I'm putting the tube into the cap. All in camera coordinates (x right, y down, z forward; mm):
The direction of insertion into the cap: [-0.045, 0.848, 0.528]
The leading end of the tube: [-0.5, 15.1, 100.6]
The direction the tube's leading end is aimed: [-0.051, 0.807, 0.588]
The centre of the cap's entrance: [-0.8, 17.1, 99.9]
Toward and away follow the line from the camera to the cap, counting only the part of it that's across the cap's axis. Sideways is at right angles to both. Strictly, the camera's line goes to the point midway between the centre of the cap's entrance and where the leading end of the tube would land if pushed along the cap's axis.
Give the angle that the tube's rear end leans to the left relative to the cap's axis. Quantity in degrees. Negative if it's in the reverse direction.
0
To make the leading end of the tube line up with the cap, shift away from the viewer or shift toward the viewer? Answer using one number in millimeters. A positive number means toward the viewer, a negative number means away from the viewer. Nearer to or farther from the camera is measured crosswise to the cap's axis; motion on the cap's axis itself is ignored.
1.6
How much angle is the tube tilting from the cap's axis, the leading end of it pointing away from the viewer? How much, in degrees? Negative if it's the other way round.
4
